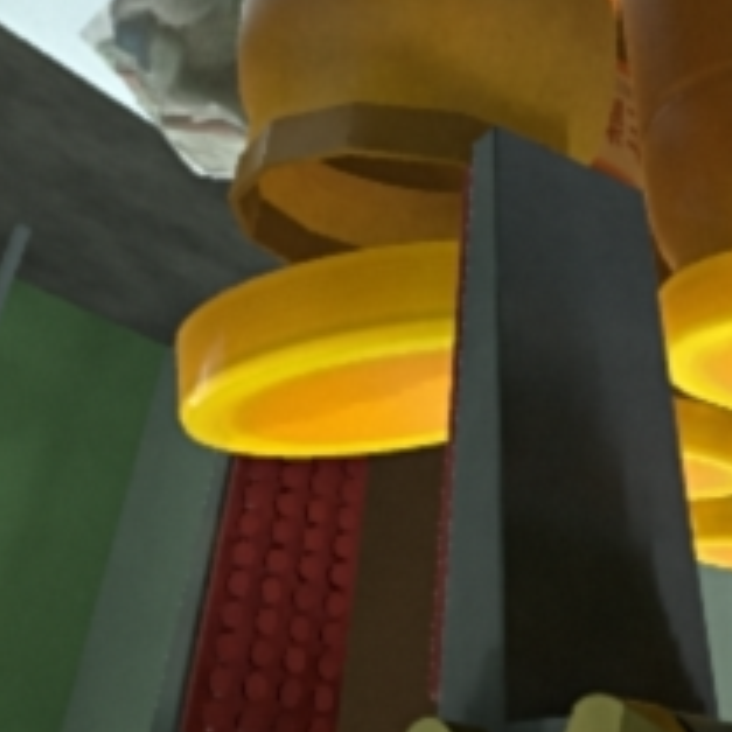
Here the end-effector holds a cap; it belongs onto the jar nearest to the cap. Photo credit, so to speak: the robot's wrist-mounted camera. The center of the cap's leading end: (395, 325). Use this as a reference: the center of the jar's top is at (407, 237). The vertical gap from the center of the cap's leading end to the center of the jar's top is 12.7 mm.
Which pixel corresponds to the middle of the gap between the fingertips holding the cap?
(418, 262)
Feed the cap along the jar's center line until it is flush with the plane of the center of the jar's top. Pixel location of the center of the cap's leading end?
(408, 241)
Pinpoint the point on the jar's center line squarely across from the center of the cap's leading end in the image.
(395, 322)
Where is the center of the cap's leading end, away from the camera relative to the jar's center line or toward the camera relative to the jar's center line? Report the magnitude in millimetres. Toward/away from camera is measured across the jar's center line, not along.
1 mm away
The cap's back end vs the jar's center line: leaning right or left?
right
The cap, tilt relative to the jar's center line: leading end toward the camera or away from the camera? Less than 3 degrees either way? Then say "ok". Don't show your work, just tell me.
ok
